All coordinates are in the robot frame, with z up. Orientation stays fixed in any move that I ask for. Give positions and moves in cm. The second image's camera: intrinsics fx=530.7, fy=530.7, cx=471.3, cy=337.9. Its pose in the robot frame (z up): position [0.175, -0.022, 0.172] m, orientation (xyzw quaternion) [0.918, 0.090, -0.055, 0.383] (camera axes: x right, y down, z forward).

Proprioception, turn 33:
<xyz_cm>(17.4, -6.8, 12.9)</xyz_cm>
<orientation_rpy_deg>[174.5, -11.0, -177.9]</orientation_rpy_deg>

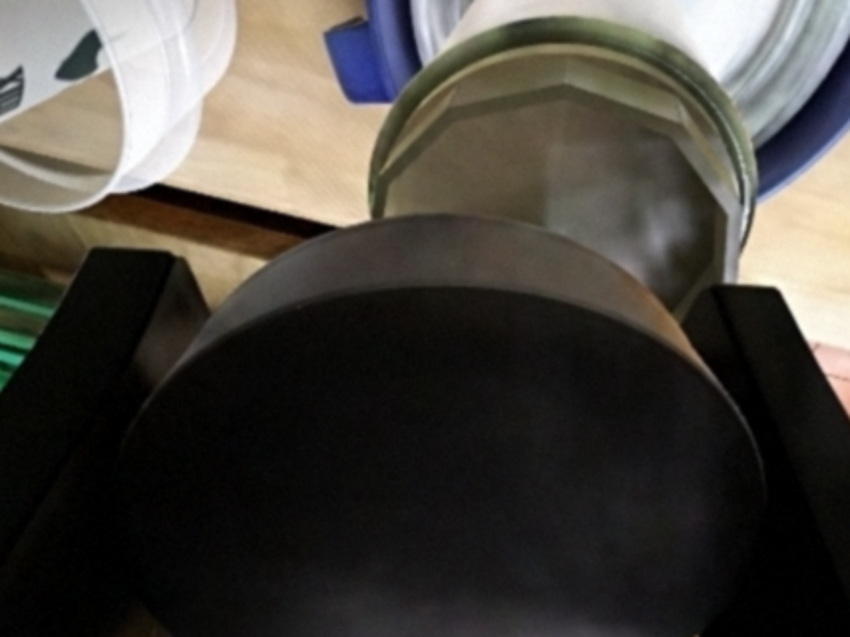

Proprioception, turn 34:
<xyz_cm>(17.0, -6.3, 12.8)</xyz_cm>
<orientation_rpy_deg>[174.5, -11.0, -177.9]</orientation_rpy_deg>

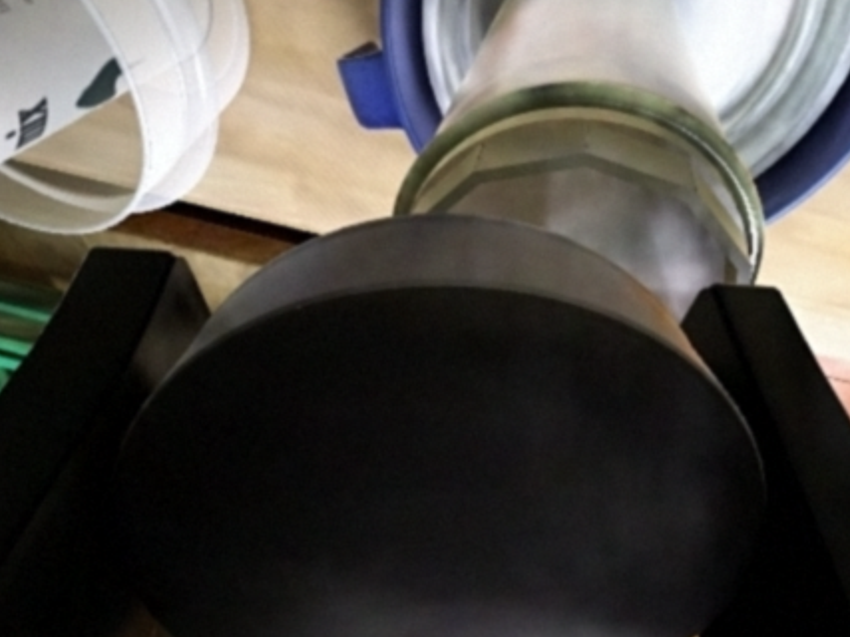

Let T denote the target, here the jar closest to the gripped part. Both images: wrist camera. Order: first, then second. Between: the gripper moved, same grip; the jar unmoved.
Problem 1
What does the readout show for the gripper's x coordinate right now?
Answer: 17.0
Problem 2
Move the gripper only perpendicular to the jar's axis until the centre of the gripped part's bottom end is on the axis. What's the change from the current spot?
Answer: (1.0, 0.1, 0.0)
